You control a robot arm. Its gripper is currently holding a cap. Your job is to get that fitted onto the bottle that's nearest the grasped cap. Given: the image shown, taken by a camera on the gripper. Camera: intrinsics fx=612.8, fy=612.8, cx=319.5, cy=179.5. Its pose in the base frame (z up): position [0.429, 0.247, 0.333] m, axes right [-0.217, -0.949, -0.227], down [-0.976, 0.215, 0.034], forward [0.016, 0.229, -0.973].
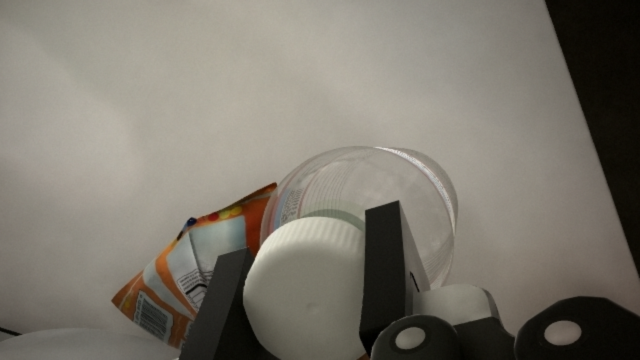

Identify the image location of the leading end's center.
(320, 281)
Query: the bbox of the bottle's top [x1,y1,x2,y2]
[277, 209, 382, 315]
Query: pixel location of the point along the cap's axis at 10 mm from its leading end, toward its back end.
(313, 305)
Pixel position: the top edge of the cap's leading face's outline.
(318, 216)
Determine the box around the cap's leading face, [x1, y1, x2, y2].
[253, 216, 389, 341]
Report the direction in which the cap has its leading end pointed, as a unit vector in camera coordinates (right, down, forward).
[0.13, -0.29, 0.95]
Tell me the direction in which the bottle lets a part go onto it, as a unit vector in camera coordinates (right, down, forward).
[0.23, -0.03, 0.97]
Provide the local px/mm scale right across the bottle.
3.7
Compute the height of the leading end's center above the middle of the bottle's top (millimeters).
38.4
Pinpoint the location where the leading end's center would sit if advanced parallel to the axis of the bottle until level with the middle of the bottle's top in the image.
(353, 252)
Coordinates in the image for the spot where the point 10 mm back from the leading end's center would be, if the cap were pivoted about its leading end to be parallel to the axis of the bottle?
(308, 291)
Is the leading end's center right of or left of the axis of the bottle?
right
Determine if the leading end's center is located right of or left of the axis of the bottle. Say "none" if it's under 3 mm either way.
right
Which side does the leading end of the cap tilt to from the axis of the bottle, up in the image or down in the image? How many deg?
15 degrees up
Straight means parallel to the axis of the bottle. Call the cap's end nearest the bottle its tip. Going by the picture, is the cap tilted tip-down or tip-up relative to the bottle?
tip-up
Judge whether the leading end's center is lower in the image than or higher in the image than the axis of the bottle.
higher
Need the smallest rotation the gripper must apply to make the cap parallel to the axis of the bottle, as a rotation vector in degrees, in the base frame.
[-2, 16, 0]
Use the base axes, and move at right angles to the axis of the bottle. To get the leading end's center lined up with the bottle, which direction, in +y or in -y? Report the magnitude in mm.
7.0 mm +y
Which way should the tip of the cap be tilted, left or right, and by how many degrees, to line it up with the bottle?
Right, 5 degrees
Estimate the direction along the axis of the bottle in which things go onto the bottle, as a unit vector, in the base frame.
[0.00, 0.00, -1.00]
